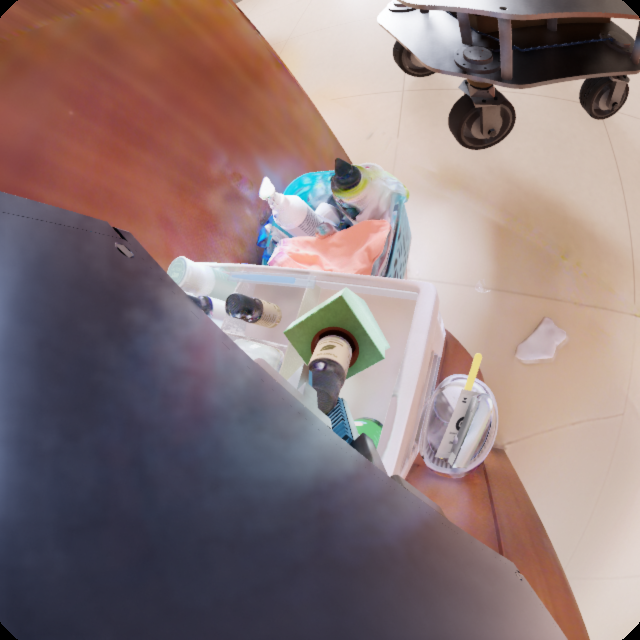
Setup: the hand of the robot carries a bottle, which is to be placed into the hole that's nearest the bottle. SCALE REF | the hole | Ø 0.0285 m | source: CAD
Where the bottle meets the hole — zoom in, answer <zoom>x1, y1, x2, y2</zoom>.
<zoom>280, 310, 390, 420</zoom>
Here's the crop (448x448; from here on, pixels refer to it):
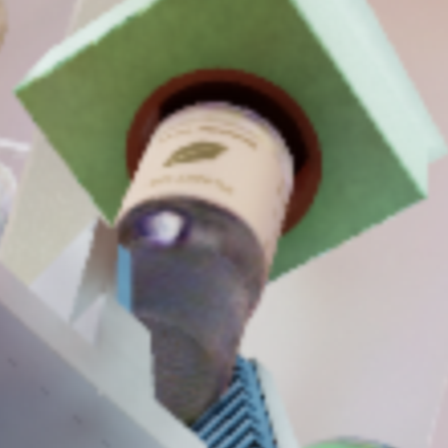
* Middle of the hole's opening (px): [222, 162]
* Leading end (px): [220, 166]
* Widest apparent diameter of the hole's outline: 172 px
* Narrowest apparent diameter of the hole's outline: 155 px
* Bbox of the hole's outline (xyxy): [138, 81, 308, 238]
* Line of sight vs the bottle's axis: 29 degrees
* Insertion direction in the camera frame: [0.20, -0.30, 0.93]

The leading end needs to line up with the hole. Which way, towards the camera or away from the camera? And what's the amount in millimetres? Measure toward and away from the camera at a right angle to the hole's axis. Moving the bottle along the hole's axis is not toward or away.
0 mm

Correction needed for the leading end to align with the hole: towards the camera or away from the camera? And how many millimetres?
0 mm

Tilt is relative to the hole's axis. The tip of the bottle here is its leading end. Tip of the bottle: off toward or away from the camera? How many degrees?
Toward, 4°

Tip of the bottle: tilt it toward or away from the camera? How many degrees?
Away, 4°
